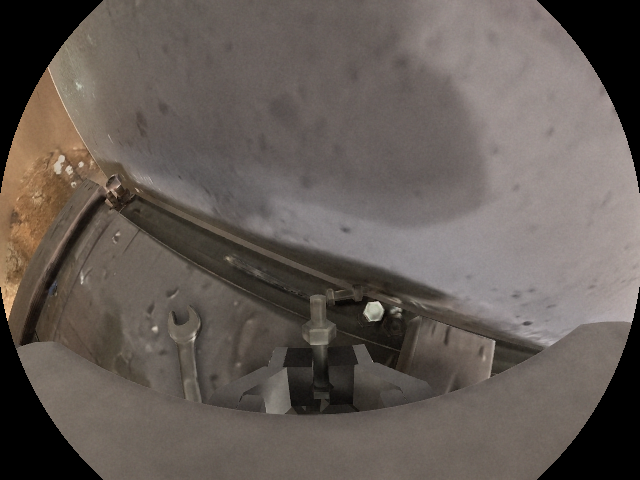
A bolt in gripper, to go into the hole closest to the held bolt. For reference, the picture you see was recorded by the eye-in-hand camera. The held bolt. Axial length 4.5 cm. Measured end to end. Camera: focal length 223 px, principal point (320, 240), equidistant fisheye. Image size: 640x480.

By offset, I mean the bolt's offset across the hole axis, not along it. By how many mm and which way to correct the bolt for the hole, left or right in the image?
2.8 mm left

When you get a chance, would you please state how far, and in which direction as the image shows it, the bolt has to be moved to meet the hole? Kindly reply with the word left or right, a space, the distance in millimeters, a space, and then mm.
left 2.8 mm

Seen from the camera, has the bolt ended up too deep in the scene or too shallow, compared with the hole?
Too deep

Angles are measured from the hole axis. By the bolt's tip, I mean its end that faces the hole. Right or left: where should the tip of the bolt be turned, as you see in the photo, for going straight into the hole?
left

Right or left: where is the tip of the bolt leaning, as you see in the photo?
right

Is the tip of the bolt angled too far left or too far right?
Too far right

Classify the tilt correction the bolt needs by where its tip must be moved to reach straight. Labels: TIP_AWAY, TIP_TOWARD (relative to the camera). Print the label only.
TIP_TOWARD

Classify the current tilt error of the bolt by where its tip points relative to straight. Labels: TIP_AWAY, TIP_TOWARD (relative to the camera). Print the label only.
TIP_AWAY
